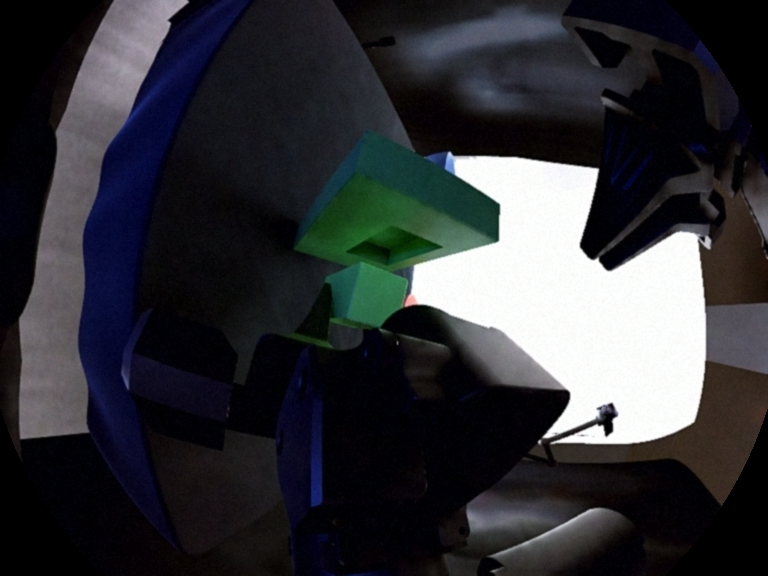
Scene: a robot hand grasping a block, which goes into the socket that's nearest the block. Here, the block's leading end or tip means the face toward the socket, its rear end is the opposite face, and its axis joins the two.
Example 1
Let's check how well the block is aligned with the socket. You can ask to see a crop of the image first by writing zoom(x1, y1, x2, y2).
zoom(280, 170, 510, 400)
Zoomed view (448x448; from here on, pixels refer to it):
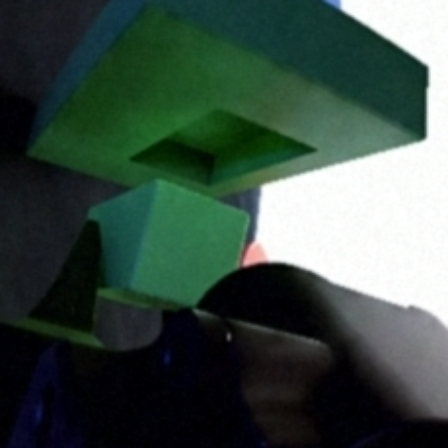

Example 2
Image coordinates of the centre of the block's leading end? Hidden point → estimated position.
[159, 210]

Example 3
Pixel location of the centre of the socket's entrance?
[212, 154]

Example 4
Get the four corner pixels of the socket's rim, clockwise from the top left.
[127, 159], [217, 107], [319, 150], [208, 186]

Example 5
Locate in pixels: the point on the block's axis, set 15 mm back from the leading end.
[147, 256]

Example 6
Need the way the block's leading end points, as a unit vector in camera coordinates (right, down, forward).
[0.23, -0.95, 0.22]

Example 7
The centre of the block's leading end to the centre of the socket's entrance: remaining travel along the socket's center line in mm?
21.1 mm

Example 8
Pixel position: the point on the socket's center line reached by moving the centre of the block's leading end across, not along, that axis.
[200, 218]

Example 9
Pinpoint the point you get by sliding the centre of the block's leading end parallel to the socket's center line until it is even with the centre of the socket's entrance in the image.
[172, 146]

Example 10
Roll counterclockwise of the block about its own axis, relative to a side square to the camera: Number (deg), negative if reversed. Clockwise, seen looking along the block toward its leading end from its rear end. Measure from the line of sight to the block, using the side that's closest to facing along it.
-21

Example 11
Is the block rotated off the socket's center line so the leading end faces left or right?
Right

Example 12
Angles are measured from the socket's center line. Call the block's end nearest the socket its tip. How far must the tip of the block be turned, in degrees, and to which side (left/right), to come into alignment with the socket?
3 degrees, left

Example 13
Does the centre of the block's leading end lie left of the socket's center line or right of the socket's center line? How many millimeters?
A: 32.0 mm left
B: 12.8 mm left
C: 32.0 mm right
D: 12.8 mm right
B

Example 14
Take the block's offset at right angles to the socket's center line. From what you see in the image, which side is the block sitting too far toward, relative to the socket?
The left
